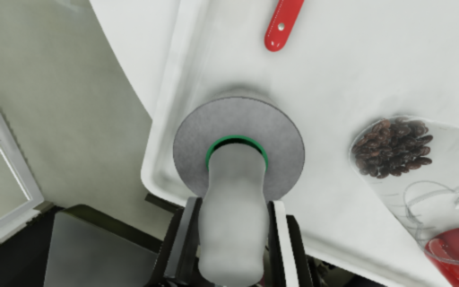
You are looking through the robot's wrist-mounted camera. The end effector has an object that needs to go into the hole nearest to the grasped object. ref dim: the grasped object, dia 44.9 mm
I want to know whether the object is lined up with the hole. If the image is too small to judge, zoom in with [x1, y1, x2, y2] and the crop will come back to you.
[120, 47, 360, 287]
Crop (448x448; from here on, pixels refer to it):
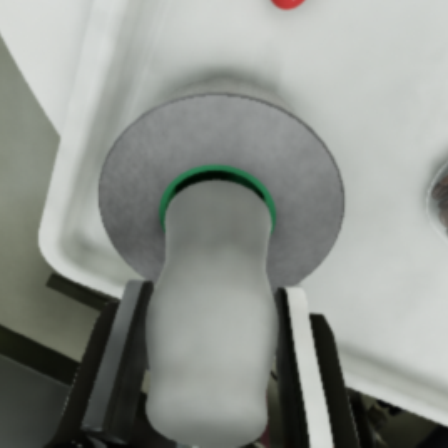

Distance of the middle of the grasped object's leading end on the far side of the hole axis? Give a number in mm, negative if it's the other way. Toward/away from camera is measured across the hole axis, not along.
0.4

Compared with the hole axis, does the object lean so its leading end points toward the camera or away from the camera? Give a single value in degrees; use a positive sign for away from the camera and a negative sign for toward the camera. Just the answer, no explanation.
-6

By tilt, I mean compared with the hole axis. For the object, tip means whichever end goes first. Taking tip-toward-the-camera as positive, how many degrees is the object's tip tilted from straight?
6 degrees

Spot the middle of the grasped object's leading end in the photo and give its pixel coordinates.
[217, 224]

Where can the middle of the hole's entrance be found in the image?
[216, 218]

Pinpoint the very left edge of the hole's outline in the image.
[164, 213]

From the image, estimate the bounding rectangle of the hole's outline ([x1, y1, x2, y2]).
[164, 170, 269, 259]

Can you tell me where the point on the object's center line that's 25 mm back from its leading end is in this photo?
[214, 270]

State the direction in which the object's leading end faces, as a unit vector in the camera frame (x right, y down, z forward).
[0.08, -0.53, 0.85]

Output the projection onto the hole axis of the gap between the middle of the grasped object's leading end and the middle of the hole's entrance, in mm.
3.9

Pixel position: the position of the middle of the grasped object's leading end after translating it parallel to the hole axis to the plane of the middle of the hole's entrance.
[218, 219]

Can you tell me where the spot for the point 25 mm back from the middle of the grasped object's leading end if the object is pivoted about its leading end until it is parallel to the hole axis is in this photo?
[213, 265]

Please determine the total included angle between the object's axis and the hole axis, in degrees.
6
